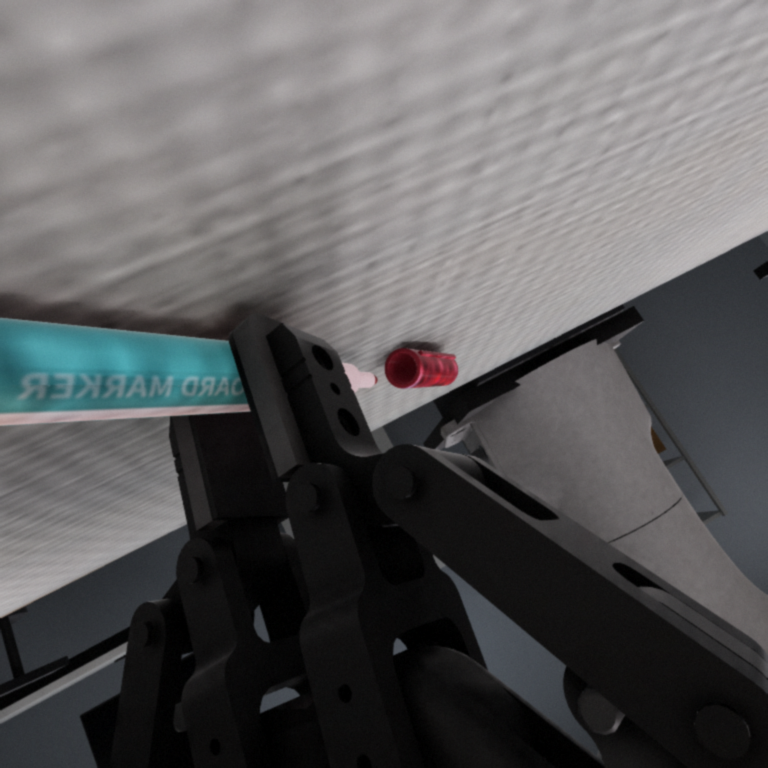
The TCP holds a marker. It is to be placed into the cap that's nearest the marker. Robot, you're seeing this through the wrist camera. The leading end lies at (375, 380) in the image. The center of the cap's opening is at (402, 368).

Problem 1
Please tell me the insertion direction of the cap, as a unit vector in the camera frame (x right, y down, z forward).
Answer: [0.45, -0.01, 0.89]
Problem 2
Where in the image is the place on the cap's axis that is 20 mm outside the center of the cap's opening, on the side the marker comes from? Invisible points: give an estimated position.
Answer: (378, 367)
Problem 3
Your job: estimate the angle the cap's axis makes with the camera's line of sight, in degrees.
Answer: 25°
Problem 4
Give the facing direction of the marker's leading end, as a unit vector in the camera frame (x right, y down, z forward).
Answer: [0.45, 0.00, 0.89]
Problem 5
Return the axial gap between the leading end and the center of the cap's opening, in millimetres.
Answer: 22.7 mm
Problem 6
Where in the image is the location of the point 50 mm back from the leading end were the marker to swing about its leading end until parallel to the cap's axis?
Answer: (286, 380)
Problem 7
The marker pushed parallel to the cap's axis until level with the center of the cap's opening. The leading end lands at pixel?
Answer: (402, 380)
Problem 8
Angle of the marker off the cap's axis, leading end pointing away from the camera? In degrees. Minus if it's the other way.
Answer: 0
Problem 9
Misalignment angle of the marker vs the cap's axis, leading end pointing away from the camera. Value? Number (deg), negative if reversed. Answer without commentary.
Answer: 0
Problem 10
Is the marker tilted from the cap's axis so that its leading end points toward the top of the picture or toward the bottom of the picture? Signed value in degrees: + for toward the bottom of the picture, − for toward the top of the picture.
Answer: 1
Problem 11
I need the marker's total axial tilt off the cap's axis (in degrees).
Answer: 1°
